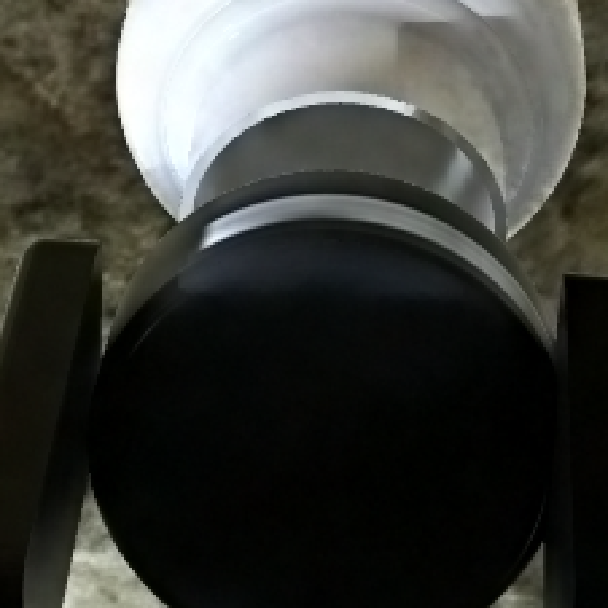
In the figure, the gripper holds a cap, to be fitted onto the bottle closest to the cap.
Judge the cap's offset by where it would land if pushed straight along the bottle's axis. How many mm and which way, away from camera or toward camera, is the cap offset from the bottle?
4 mm away from the camera.

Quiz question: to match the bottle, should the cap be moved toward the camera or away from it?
Toward it

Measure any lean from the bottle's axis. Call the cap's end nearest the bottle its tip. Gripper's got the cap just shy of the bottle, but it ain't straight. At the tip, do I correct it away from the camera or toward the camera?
Toward
